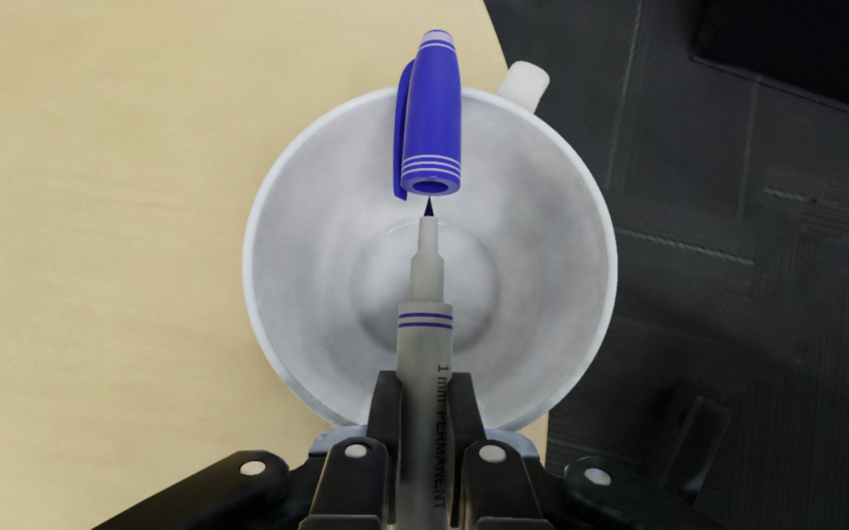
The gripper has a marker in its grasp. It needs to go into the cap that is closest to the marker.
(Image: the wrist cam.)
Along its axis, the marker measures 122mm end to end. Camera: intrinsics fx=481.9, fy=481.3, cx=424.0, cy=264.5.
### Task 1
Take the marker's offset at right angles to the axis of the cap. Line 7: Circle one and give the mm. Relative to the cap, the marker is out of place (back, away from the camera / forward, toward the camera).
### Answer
Back, away from the camera, 3 mm
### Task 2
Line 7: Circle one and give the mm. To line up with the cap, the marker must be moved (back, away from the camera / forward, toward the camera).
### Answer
Forward, toward the camera, 3 mm
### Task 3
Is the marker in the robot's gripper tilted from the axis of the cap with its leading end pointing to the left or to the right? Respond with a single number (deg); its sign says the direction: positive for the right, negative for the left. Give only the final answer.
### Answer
-1
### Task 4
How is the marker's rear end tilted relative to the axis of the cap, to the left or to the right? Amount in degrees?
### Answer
right, 1°
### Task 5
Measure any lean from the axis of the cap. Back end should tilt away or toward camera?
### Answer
away
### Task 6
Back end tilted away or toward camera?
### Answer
toward
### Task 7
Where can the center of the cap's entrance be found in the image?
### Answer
[430, 187]
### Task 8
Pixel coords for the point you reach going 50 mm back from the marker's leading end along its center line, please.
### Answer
[424, 358]
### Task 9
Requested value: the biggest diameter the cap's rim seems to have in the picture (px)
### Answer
36 px
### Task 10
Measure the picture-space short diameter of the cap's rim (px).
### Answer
11 px
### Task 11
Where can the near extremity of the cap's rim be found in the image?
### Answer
[430, 181]
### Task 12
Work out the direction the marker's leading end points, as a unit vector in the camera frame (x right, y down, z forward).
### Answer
[0.03, -0.97, 0.25]
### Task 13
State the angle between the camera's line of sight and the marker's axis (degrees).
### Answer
67°
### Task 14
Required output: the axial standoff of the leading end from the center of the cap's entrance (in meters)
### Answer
0.002 m
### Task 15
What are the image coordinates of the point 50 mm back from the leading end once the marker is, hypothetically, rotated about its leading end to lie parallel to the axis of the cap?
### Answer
[422, 358]
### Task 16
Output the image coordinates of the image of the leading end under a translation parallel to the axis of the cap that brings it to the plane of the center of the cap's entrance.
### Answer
[429, 190]
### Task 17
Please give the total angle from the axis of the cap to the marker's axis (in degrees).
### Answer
5°
